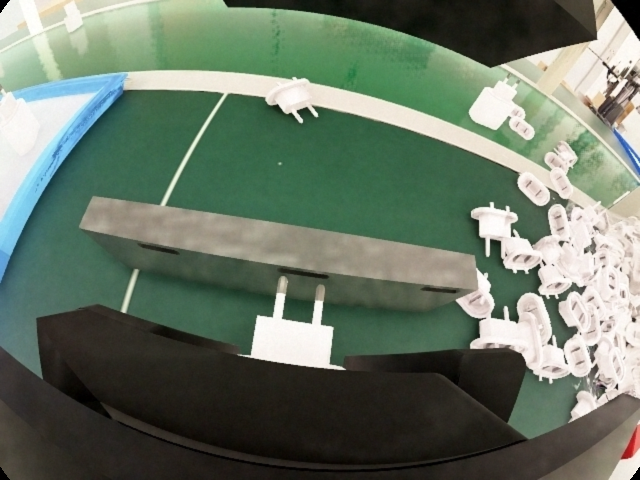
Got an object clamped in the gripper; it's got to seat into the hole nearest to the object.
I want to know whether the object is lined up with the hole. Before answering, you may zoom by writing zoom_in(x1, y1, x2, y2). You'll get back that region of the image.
zoom_in(230, 230, 360, 360)
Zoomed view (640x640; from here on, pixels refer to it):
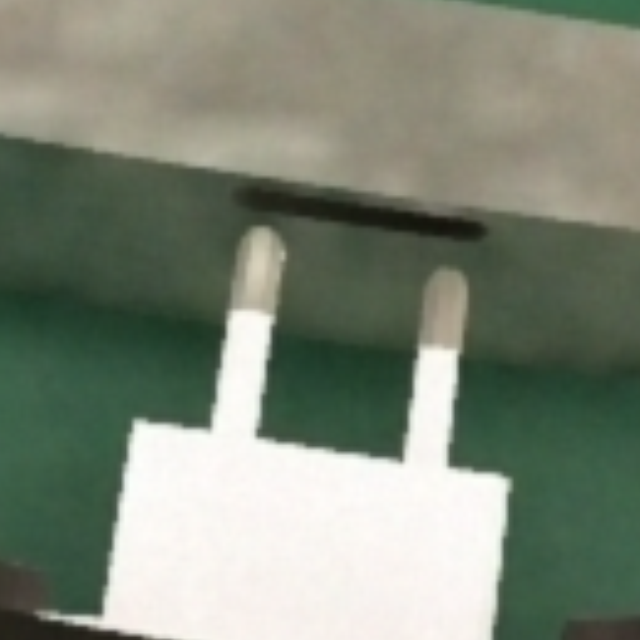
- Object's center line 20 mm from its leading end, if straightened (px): (332,479)
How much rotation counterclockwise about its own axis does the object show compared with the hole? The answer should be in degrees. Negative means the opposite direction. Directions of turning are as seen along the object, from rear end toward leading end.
-19
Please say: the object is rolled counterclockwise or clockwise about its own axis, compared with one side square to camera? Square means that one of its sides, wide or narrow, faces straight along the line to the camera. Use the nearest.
Clockwise
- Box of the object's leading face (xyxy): [238, 221, 475, 276]
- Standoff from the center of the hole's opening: 3.3 mm
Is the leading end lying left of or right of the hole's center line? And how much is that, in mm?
0.4 mm right
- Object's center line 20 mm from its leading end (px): (327,480)
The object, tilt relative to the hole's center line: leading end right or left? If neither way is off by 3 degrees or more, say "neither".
neither
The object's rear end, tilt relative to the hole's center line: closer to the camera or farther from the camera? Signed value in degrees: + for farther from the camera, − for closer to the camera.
6
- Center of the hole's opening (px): (359,215)
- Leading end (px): (359,251)
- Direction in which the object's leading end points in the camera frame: [0.12, -0.93, 0.34]
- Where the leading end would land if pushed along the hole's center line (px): (363,215)
